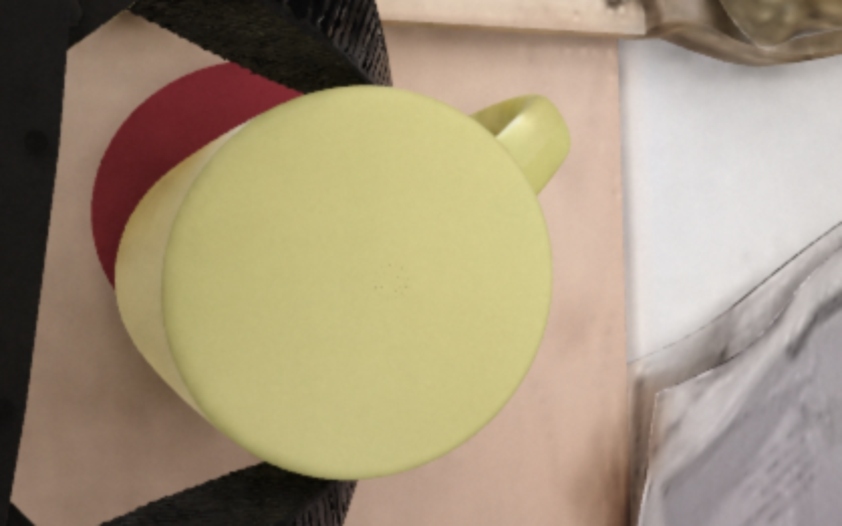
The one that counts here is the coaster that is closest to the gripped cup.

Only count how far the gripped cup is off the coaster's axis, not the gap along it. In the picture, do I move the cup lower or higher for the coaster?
Move it higher in the picture.

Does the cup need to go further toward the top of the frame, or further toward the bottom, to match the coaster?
Further toward the top

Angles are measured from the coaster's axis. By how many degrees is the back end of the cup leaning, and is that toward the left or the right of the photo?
2°, toward the right.

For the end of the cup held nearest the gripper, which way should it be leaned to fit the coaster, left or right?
left

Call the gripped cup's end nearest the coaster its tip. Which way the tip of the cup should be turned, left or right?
It should be turned to the right.

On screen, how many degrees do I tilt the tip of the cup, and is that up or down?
6°, up

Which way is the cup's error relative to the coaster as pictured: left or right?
Left

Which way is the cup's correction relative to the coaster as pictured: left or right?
Right

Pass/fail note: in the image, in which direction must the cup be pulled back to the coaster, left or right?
Right
